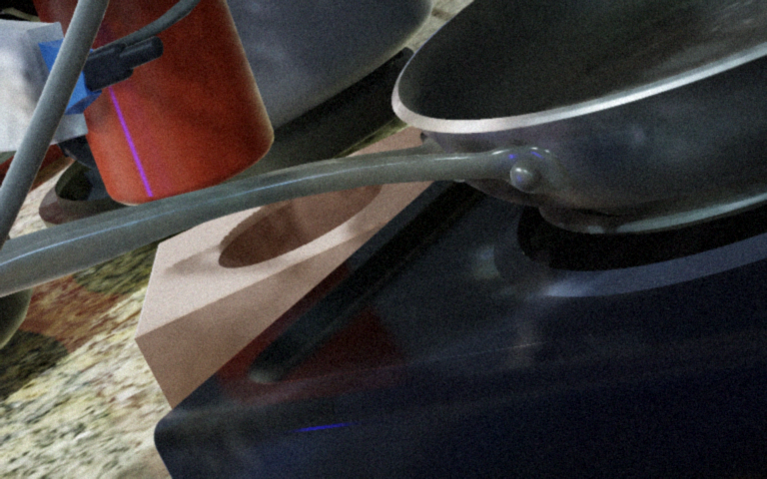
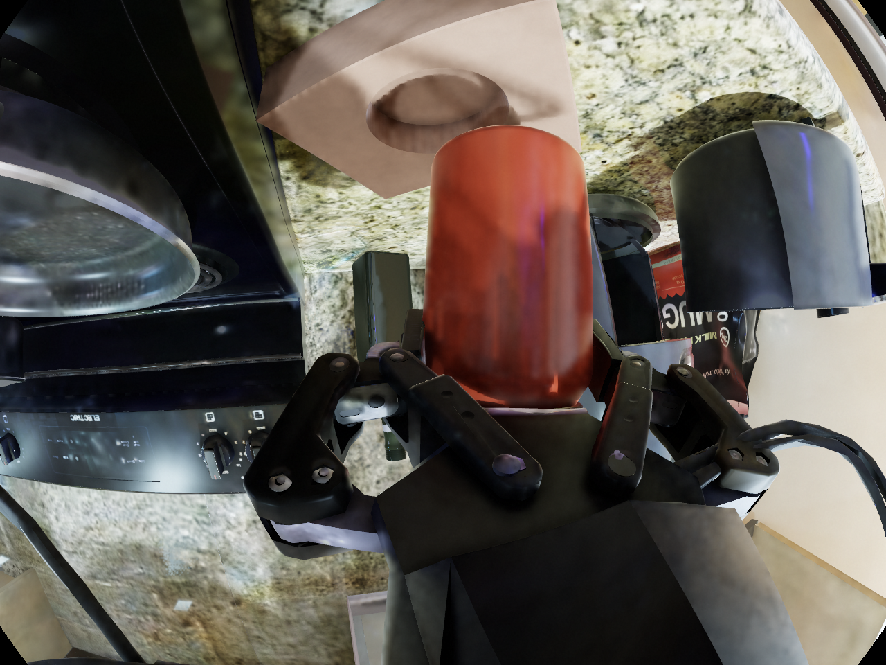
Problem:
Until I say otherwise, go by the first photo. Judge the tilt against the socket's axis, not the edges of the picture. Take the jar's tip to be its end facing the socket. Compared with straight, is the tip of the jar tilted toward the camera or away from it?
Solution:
The tip is tilted 4° away from the camera.
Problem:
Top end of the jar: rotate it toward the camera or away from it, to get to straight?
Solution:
Away
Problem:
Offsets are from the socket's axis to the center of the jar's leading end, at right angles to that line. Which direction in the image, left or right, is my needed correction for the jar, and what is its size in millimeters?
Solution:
Right, 29.0 mm
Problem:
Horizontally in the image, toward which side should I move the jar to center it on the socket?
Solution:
The right.
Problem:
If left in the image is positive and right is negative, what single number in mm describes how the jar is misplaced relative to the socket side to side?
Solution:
+29.0 mm
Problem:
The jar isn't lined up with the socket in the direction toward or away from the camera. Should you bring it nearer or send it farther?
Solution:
Nearer
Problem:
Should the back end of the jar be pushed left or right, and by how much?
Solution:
Left, 7°
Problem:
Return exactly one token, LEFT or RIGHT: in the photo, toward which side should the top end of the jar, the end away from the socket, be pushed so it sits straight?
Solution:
LEFT
